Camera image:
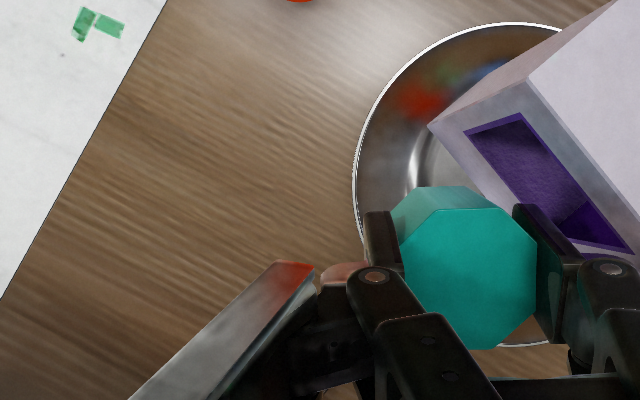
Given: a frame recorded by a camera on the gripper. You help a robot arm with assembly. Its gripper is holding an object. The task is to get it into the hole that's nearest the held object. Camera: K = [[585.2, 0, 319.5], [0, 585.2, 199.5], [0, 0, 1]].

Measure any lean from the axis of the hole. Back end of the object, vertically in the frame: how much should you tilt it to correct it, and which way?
4°, up

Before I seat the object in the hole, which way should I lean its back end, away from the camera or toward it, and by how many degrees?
Toward the camera, by 10 degrees.
